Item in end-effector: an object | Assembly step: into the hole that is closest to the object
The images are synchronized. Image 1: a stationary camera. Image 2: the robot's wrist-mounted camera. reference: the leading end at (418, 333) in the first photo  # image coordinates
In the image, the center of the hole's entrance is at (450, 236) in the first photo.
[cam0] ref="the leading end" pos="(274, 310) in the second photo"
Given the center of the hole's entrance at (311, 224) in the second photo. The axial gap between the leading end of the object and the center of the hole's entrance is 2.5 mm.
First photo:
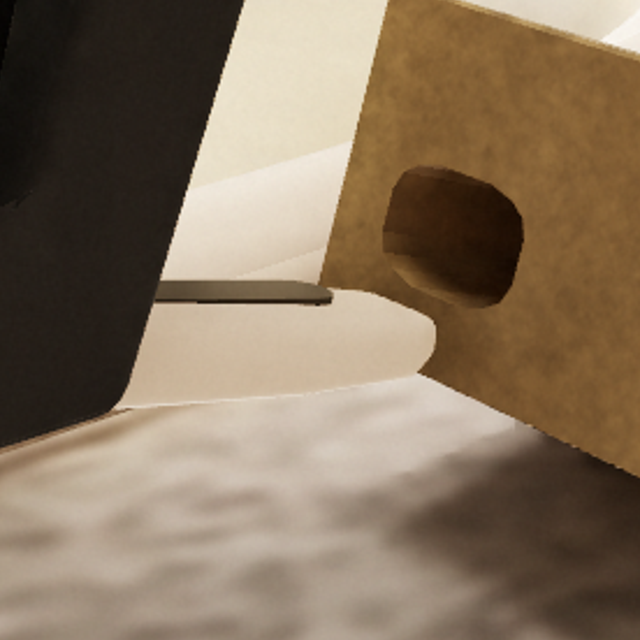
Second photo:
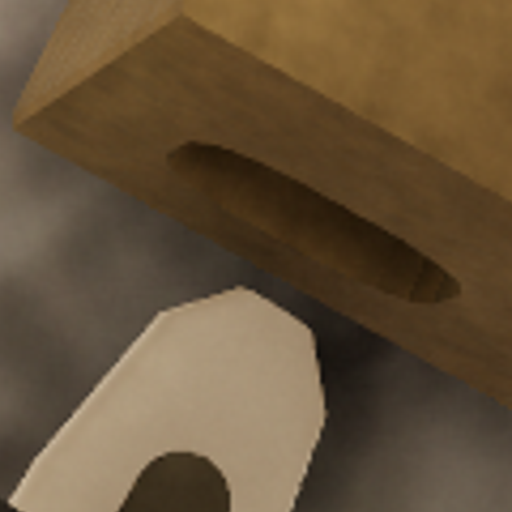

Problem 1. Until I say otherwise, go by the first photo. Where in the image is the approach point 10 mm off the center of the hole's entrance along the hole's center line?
(341, 218)
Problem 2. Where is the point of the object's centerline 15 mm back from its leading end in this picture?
(229, 339)
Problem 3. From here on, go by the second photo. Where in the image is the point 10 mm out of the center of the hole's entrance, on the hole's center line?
(223, 420)
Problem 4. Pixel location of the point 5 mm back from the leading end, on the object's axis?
(221, 400)
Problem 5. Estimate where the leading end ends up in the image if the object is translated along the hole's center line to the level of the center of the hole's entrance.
(294, 265)
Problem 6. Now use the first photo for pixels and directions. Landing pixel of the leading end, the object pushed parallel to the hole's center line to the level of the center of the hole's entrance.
(444, 336)
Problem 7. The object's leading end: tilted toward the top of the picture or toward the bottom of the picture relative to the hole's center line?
up
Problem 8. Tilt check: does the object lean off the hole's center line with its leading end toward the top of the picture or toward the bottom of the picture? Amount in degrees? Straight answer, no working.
up, 7 deg
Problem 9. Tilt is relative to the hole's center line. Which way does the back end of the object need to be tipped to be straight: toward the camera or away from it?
The back end needs to be tipped toward the camera.
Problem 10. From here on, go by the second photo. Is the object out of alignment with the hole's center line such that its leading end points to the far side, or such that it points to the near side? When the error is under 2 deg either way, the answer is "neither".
near side
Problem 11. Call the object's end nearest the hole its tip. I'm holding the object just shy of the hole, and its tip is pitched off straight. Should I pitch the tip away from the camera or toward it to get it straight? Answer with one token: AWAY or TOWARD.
AWAY
